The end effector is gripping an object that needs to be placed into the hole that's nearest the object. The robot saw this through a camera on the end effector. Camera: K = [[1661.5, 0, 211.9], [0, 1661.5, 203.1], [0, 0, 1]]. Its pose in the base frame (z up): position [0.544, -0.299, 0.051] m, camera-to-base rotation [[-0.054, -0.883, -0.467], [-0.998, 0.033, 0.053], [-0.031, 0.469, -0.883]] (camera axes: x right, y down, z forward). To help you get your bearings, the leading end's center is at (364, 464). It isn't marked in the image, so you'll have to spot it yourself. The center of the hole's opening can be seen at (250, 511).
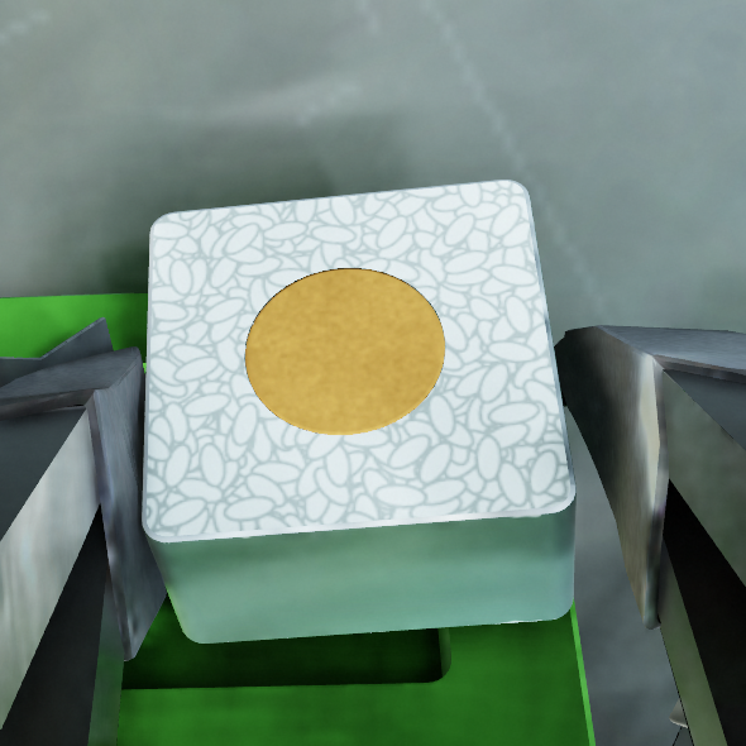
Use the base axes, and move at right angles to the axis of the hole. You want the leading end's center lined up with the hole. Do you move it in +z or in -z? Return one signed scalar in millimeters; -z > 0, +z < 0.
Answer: -2.5
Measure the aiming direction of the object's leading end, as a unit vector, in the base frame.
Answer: [-0.92, -0.09, -0.38]
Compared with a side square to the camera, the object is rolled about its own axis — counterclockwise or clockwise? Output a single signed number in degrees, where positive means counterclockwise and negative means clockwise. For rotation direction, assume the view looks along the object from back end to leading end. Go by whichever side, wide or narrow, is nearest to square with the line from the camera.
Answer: -5
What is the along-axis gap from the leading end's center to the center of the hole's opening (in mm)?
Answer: 4.2 mm
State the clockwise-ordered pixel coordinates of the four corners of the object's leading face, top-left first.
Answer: (184, 332), (528, 301), (576, 620), (181, 647)
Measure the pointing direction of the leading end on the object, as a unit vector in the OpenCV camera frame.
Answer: [0.15, 0.63, 0.76]
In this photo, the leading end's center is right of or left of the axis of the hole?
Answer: Right
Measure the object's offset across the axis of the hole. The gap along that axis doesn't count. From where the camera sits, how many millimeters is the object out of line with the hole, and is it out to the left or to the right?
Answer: 11.8 mm, to the right
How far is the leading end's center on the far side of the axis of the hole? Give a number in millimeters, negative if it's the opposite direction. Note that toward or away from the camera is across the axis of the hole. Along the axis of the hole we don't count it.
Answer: 2.7
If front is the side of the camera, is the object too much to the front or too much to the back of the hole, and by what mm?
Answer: Too much to the back, 2.7 mm.
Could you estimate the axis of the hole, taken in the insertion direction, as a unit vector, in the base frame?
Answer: [-0.93, 0.00, -0.38]
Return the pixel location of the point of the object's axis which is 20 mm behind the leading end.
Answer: (346, 354)
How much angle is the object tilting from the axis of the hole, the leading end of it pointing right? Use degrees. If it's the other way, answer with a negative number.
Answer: 5
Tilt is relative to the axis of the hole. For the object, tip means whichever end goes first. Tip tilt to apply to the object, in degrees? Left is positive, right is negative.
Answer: +5°
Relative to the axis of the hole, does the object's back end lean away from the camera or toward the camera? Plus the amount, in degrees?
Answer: 0°
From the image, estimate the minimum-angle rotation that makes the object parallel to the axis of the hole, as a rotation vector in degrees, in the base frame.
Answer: [2, 0, -5]
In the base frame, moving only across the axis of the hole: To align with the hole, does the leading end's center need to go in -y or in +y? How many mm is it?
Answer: +y, 11.8 mm
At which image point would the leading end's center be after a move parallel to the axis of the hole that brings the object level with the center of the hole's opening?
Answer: (364, 485)
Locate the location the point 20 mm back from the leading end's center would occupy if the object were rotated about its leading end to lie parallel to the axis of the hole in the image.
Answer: (366, 352)
